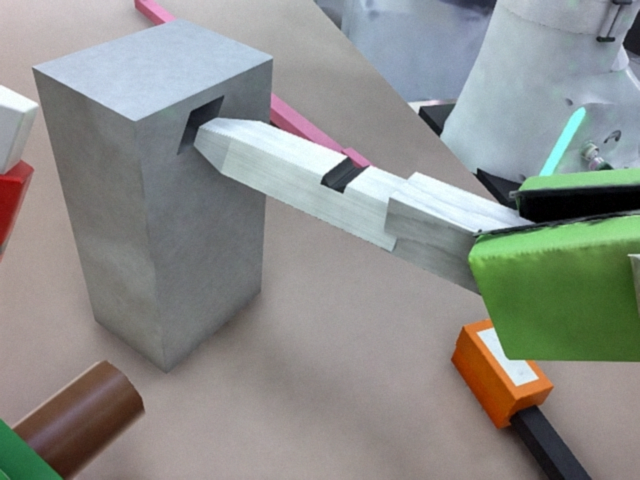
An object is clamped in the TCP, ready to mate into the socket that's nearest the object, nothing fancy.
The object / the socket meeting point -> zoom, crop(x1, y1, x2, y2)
crop(180, 0, 440, 260)
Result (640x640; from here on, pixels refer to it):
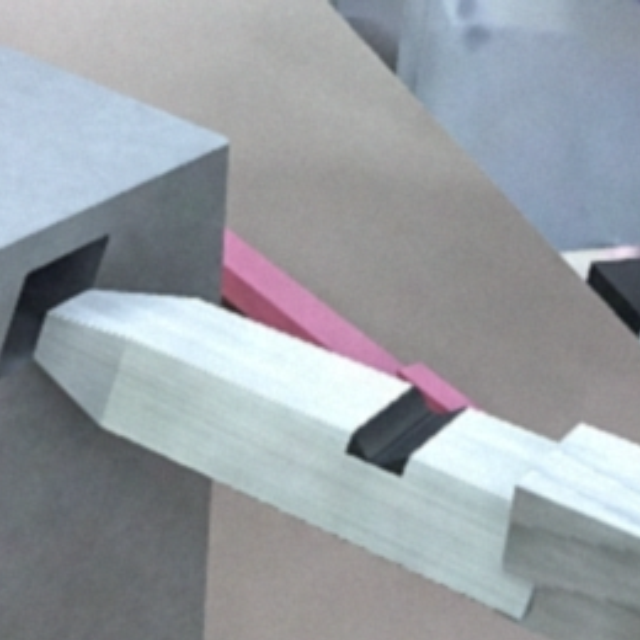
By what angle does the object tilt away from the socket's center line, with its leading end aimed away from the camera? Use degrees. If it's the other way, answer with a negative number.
1
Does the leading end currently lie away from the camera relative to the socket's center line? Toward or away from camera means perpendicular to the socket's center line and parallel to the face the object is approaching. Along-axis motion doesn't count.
Yes
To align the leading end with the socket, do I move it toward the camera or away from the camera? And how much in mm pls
Toward, 1.1 mm
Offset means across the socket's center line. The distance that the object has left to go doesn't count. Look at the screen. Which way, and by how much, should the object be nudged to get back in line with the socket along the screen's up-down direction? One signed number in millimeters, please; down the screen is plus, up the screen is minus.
-1.0 mm
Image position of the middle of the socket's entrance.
(51, 307)
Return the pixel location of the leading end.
(59, 322)
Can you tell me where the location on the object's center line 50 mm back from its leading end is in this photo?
(479, 503)
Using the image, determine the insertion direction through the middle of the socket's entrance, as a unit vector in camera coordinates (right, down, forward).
[-0.81, -0.45, 0.37]
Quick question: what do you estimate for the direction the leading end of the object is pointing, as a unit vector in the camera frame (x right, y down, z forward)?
[-0.83, -0.40, 0.40]
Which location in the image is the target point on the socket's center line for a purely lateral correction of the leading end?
(58, 310)
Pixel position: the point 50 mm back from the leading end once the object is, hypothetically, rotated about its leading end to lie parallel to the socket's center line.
(471, 531)
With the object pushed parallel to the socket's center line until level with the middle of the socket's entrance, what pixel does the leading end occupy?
(53, 319)
